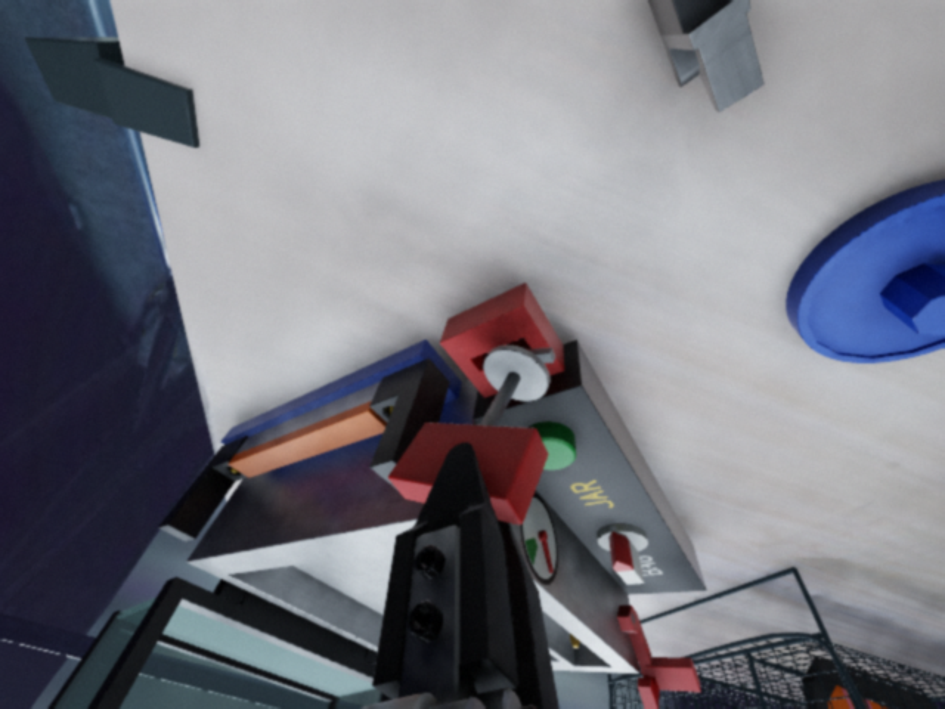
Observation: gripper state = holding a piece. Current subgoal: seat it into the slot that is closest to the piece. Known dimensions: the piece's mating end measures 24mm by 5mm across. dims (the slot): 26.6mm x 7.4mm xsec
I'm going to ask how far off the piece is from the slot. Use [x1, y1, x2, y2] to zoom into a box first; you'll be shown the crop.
[420, 220, 650, 450]
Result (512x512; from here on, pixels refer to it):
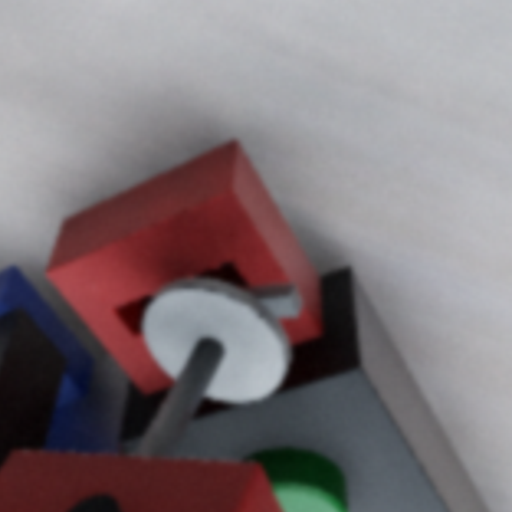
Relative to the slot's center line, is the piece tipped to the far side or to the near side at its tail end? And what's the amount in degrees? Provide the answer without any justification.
far side, 3°
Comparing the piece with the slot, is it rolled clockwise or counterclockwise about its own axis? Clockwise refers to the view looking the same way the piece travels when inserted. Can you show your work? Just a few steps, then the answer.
Across its leading end, its midline runs from (185, 297) to (301, 288)
Matched to the slot, that would run from (188, 303) to (298, 282)
So it's rolled about 7° clockwise
=> clockwise
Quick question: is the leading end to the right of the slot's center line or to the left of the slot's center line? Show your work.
Leading end at (240, 293), slot at (180, 300)
Gap along the axis ≈ 8.3 mm
Pushed straight in, it lands at (242, 265)
Its miss has a component of 58.0 px right
Scale that way ≈ 5.21 px/mm
Offset = 58.0 / 5.21 = 11.1 mm
=> right
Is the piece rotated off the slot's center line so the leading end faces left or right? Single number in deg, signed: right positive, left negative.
17
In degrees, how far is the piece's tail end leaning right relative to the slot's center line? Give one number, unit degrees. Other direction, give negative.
-17
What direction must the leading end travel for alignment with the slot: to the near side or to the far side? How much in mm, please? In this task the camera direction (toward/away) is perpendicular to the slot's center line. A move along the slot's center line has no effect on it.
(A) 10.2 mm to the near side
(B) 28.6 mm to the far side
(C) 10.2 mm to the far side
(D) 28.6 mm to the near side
C
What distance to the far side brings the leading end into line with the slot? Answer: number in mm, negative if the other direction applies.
10.2
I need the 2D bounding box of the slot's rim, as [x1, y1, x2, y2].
[113, 262, 251, 335]
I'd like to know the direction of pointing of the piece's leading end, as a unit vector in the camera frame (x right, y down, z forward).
[0.43, -0.62, 0.65]
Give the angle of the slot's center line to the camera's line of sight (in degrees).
40°
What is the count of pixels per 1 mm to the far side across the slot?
3.9
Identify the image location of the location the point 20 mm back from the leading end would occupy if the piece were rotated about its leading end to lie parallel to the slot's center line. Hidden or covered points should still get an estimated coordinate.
(236, 371)
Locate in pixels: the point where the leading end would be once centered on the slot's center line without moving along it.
(176, 328)
